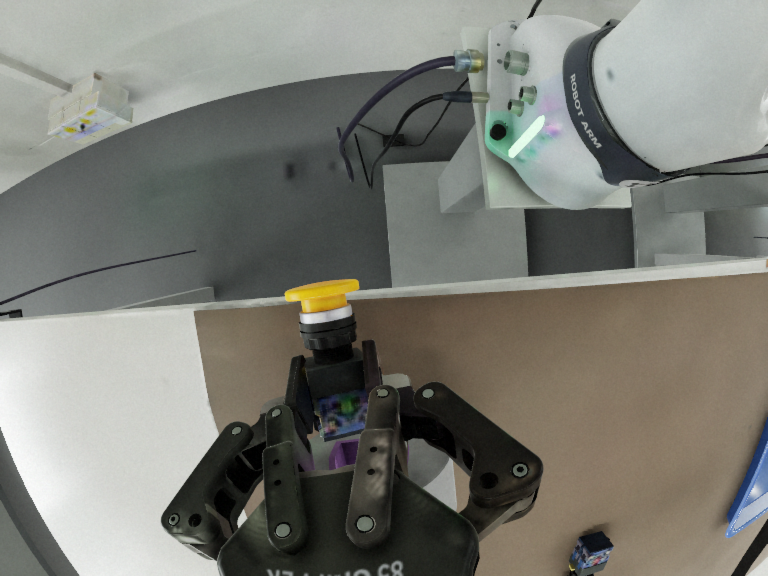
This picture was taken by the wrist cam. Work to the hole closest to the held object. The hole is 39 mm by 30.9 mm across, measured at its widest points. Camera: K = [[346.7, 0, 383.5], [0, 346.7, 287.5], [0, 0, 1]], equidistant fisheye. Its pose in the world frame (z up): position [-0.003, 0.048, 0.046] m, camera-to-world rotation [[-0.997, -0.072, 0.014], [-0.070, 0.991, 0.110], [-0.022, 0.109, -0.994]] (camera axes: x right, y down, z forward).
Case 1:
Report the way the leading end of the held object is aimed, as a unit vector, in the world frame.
[-0.22, 0.97, 0.03]

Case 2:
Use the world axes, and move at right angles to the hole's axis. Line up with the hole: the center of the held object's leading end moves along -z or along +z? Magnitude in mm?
-z, 1.4 mm

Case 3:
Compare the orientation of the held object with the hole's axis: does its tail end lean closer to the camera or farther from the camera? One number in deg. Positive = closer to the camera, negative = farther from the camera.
-1

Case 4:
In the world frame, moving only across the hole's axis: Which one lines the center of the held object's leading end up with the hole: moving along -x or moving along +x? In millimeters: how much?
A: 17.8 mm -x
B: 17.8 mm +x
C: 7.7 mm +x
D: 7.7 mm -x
D

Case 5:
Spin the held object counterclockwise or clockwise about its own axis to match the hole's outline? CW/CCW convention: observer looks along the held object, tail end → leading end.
clockwise

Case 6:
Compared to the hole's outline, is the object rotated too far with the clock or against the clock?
against

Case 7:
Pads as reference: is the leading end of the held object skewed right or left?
left

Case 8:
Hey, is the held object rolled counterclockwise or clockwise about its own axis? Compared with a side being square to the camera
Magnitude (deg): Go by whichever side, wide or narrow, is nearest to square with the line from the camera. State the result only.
counterclockwise, 7°

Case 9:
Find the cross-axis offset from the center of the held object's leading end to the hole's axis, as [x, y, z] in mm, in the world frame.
[-7.7, -1.8, -1.4]

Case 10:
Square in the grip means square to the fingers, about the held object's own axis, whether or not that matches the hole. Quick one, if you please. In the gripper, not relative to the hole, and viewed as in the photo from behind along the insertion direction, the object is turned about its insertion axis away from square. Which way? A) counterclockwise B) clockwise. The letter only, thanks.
A

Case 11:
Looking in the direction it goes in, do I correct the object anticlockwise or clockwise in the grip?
clockwise

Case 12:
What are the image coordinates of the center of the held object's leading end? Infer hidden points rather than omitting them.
(347, 424)

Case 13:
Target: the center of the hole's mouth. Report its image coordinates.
(368, 452)

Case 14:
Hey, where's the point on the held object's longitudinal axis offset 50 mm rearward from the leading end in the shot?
(330, 337)

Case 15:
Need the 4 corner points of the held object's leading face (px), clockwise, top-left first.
(313, 422), (371, 408), (385, 427), (319, 443)

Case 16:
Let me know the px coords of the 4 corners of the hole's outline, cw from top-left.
(337, 443), (400, 434), (405, 462), (332, 472)

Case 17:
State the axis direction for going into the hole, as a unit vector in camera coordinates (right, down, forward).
[0.16, 0.98, 0.10]

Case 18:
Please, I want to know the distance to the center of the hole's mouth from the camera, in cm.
20.4 cm

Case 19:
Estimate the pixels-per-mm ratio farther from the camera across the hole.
0.9

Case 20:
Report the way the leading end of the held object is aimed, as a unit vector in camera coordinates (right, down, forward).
[0.15, 0.99, 0.08]

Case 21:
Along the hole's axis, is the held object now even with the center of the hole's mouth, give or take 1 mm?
no

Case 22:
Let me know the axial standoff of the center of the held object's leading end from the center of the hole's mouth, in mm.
20.8 mm

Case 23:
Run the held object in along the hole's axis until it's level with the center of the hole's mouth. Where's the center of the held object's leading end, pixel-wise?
(354, 455)

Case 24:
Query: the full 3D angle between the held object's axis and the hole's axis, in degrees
2°
